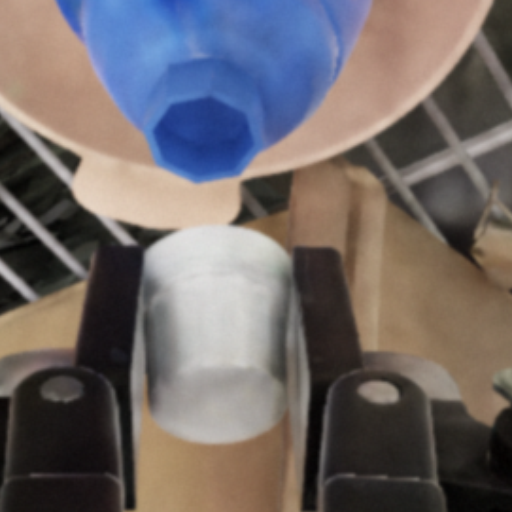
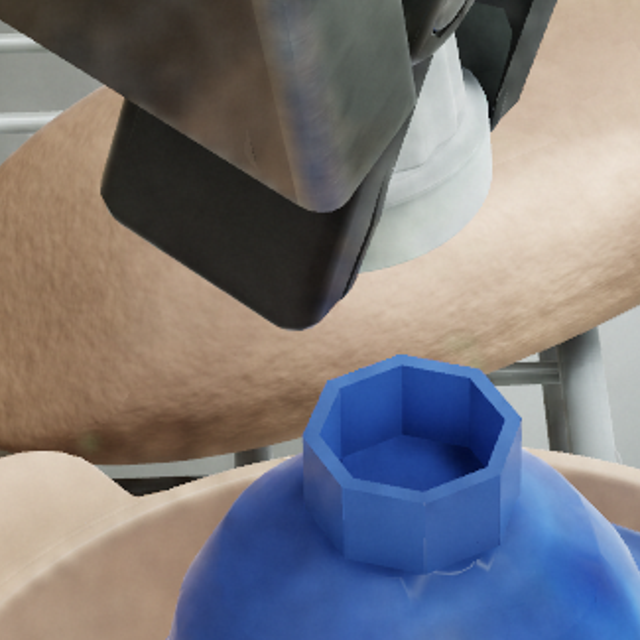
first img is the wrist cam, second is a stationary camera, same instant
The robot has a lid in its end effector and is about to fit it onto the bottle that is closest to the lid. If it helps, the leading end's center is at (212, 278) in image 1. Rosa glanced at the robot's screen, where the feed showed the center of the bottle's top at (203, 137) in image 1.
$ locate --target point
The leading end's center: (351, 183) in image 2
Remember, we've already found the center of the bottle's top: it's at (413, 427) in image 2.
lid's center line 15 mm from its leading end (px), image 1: (216, 359)
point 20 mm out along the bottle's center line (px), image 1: (197, 221)
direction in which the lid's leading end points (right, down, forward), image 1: [-0.04, -0.78, 0.63]
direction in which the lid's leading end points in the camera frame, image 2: [0.12, 0.81, 0.58]
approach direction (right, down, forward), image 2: [0.01, 0.82, 0.57]
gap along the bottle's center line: 28 mm
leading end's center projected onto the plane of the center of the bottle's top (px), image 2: (356, 427)
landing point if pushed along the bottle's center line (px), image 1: (219, 158)
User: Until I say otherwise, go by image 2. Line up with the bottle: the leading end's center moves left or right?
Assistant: right
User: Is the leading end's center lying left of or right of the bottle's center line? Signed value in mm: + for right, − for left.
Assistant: -5
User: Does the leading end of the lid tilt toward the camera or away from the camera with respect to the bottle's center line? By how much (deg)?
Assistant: 1 degree away
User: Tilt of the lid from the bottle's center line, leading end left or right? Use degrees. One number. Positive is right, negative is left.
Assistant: 6
